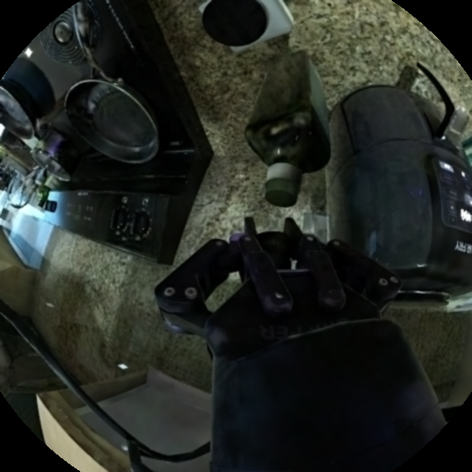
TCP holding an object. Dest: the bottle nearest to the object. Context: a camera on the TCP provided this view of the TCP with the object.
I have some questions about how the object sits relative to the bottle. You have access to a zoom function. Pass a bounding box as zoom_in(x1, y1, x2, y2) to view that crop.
zoom_in(210, 170, 340, 300)
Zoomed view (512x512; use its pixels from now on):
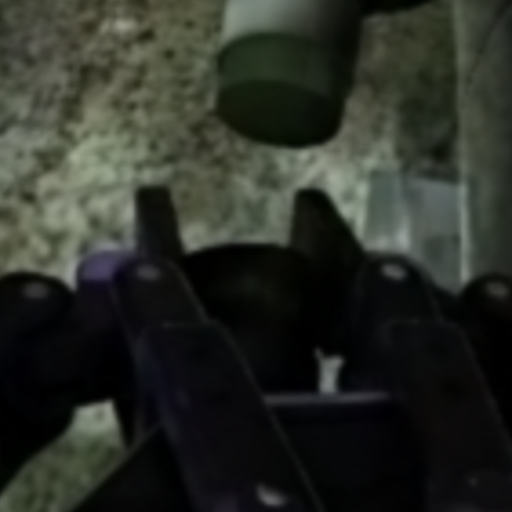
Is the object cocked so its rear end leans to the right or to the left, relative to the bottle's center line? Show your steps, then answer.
Leading end at (238, 271)
10 mm back along its center line: (241, 317)
If it were straight, that would be at (229, 316)
The difference has a component of 12.1 px to the right
At about 4.9 px/mm, that's 12.1 / 4.9 = 2.5 mm
Its rear end leans asin(2.5 / 10) = 14° that way, so its leading end points to the left
=> Right
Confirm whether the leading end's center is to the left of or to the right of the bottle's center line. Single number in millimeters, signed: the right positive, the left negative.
-2.1
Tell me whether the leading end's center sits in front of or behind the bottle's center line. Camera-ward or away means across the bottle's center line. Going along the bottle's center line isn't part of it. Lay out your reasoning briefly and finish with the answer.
Leading end at (238, 271), bottle at (278, 116)
Gap along the axis ≈ 31.5 mm
Pushed straight on, it lands at (264, 140)
Its miss has a component of 26.0 px away from the viewer
Scale that way ≈ 2.3 px/mm
Offset = 26.0 / 2.3 = 11.3 mm
=> Behind
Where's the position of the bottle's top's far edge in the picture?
(272, 147)
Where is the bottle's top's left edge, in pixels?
(214, 104)
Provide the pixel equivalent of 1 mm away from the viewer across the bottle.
2.4
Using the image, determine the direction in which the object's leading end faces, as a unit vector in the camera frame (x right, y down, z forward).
[0.00, -0.93, 0.37]
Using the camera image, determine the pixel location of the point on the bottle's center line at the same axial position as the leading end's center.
(252, 254)
